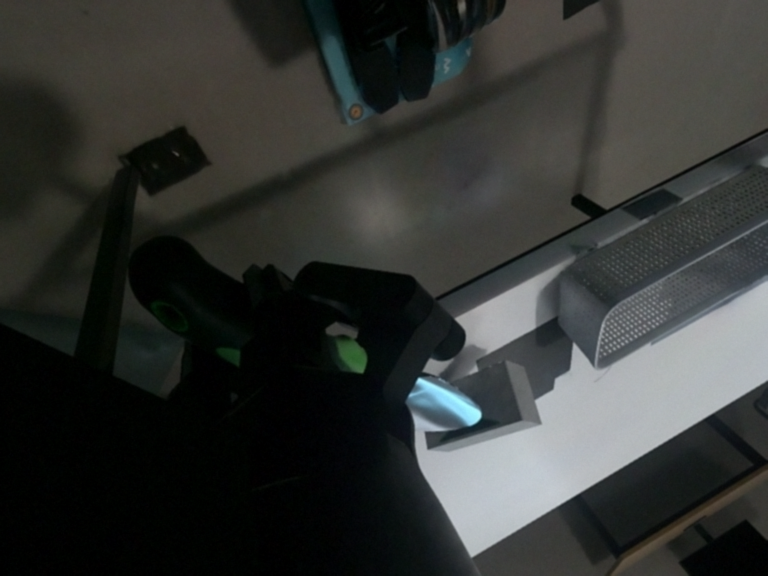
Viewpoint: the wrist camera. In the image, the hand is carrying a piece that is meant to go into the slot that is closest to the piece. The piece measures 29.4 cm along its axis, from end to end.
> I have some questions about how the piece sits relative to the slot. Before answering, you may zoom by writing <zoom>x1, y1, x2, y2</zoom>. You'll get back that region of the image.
<zoom>210, 236, 550, 576</zoom>
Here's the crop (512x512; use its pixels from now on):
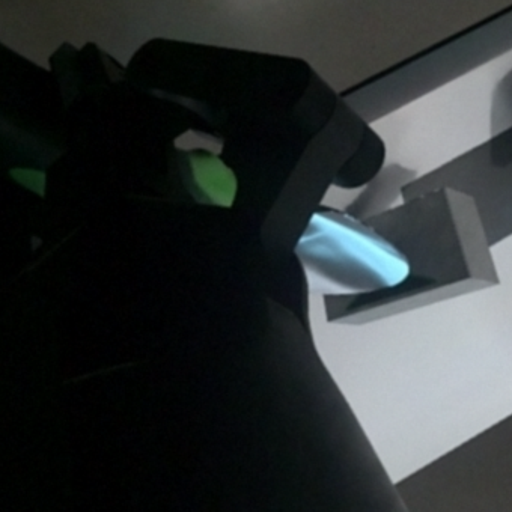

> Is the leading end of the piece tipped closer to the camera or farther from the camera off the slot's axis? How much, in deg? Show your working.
Leading end at (382, 287)
50 mm back along its center line: (342, 265)
If it were straight, that would be at (326, 278)
The difference has a component of 13.2 px closer to the camera
At about 1.54 px/mm, that's 13.2 / 1.54 = 8.6 mm
Its back end leans asin(8.6 / 50) = 10° that way, so its leading end points farther from the camera
Answer: farther, 10°

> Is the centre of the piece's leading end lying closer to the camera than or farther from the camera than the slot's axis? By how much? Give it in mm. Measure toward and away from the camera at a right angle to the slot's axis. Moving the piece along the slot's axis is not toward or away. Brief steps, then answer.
Leading end at (382, 287), slot at (387, 288)
Gap along the axis ≈ 8.1 mm
Pushed straight in, it lands at (390, 288)
Its miss has a component of 3.1 px closer to the camera
Scale that way ≈ 1.48 px/mm
Offset = 3.1 / 1.48 = 2.1 mm
Answer: closer, 2.1 mm

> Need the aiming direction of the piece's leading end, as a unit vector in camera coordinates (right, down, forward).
[0.54, 0.46, 0.71]

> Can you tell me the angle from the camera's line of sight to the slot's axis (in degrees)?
34°
